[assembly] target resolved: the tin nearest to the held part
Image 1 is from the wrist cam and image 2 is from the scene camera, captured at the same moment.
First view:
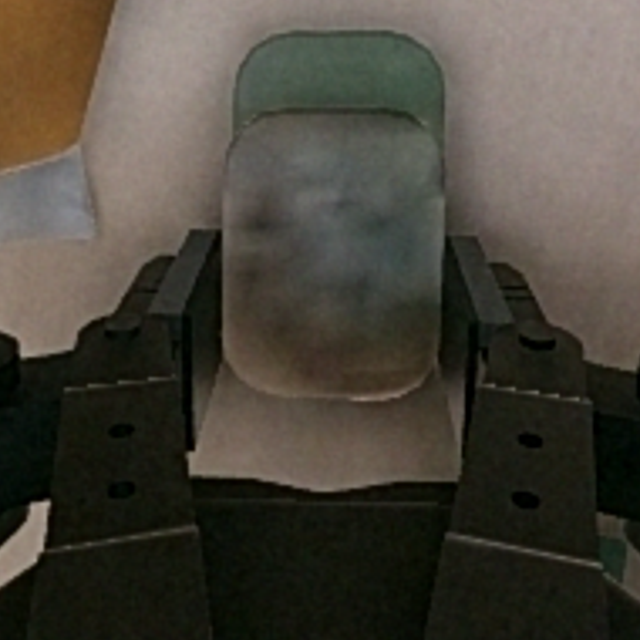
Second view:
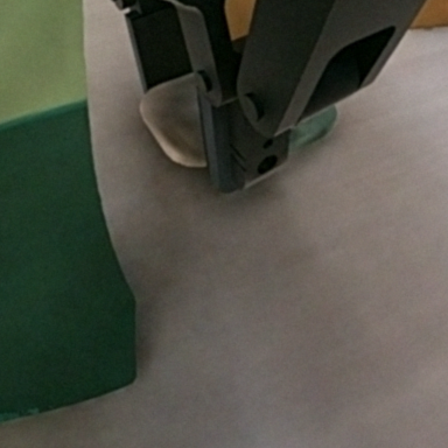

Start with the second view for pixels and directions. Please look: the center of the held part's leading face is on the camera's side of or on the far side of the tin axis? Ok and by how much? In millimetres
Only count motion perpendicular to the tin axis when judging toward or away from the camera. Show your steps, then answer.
The second view: leading end at [226, 108], tin at [258, 108]
The first view: leading end at [331, 251], tin at [336, 175]
Let g be the gap along the axis, d the offset away from the second view's camera, and s the offset to the right in the second view
s ≈ -10.7 mm
In the second view it looks -0.5 mm out along the axis: 0.78 g + 0.63 d + 0.03 s = -0.5
In the first view it looks 0.7 mm across the axis (right is positive): -0.87 d + 0.5 s = 0.7
Solving: g = 5.4 mm, d = -7.0 mm
=> 7.0 mm to the camera's side

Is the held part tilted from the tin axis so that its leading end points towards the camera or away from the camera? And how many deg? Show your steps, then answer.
Leading end at [226, 108]
10 mm back along its center line: [227, 83]
If it were straight, that would be at [226, 83]
The difference has a component of 0.3 px towards the camera
At about 1.86 px/mm, that's 0.3 / 1.86 = 0.2 mm
Its rear end leans asin(0.2 / 10) = 1° that way, so its leading end points away from the camera
=> 1 degree away
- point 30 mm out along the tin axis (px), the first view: [331, 219]
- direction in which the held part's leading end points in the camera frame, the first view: [0.01, -0.13, 0.99]
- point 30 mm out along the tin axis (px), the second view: [262, 33]
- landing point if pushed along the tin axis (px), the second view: [226, 120]
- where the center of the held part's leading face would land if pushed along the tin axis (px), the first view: [332, 242]

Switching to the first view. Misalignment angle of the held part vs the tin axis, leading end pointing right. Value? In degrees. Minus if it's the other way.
-1
